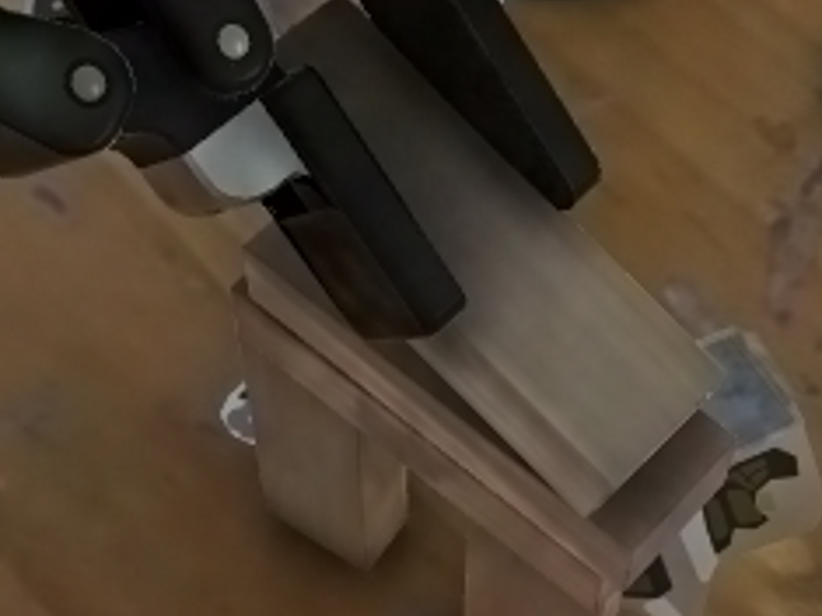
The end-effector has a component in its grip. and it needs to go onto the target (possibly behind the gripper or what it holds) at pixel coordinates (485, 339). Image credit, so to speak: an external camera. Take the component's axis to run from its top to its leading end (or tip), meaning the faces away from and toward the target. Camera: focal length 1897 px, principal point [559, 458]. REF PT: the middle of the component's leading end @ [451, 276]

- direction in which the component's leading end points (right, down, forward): [-0.26, 0.32, 0.91]
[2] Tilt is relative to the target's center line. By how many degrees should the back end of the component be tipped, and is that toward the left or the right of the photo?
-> 11°, toward the left.
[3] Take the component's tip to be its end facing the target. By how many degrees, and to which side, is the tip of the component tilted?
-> 11° to the left
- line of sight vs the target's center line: 31 deg
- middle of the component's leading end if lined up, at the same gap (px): [488, 295]
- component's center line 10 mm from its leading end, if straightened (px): [452, 236]
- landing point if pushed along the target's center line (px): [450, 321]
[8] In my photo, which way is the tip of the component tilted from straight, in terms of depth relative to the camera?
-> Away from the camera
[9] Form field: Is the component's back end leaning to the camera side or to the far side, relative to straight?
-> The back end leans 7° to the camera side.
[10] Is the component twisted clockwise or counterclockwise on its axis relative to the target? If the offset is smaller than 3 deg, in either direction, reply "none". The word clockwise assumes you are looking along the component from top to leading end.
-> none
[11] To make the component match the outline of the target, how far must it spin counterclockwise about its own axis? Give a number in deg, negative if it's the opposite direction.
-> 1
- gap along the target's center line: 0.0122 m
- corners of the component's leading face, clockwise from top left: [200, 138], [325, 43], [696, 410], [584, 521]
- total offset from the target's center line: 0.0060 m
